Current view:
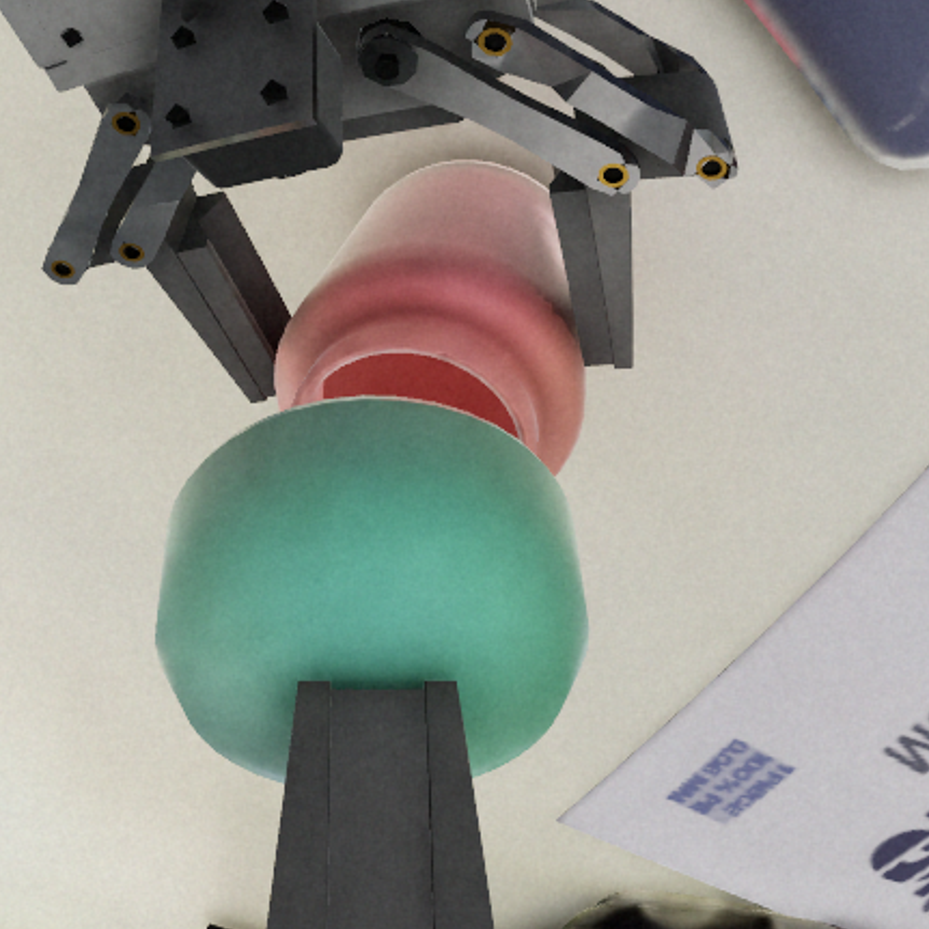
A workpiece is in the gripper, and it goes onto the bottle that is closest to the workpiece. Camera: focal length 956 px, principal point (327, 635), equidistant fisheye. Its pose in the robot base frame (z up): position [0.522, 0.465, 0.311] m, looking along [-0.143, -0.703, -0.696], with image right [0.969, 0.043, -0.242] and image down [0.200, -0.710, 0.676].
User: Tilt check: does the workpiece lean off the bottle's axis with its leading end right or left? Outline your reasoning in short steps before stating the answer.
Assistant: Leading end at (370, 546)
30 mm back along its center line: (372, 679)
If it were straight, that would be at (331, 660)
The difference has a component of 45.7 px right
At about 6.2 px/mm, that's 45.7 / 6.2 = 7.4 mm
Its back end leans asin(7.4 / 30) = 14° that way, so its leading end points left
Answer: Left
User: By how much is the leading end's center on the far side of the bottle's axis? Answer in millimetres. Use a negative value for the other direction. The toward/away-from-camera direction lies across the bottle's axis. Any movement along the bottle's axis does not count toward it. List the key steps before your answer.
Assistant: Leading end at (370, 546), bottle at (408, 450)
Gap along the axis ≈ 47.1 mm
Pushed straight on, it lands at (414, 417)
Its miss has a component of 32.9 px towards the camera
Scale that way ≈ 3.73 px/mm
Offset = 32.9 / 3.73 = 8.8 mm
Answer: -8.8
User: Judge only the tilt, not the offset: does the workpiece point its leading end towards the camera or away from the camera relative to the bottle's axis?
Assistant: Towards
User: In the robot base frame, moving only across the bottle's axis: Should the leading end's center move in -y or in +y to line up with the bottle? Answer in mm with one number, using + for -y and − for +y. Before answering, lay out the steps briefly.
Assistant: Move right ≈ 1.0 mm, along [0.98, -0.18, 0.00]
Move away from the camera ≈ 8.8 mm, along [-0.18, -0.98, 0.00]
y: 1.0 × -0.18 + 8.8 × -0.98 = -8.8 mm
Answer: 8.8
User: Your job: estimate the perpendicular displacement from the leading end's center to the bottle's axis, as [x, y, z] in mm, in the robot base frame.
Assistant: [-0.6, -8.9, 0.0]
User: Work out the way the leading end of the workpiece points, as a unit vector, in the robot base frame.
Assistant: [-0.23, 0.11, -0.97]
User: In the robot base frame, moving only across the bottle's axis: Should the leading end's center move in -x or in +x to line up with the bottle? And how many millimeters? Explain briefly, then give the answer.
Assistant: Move right ≈ 1.0 mm, along [0.98, -0.18, 0.00]
Move away from the camera ≈ 8.8 mm, along [-0.18, -0.98, 0.00]
x: 1.0 × 0.98 + 8.8 × -0.18 = -0.6 mm
Answer: 0.6 mm -x
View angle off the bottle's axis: 34°
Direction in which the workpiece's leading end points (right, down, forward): [0.02, -0.78, 0.63]
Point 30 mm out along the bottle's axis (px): (382, 528)
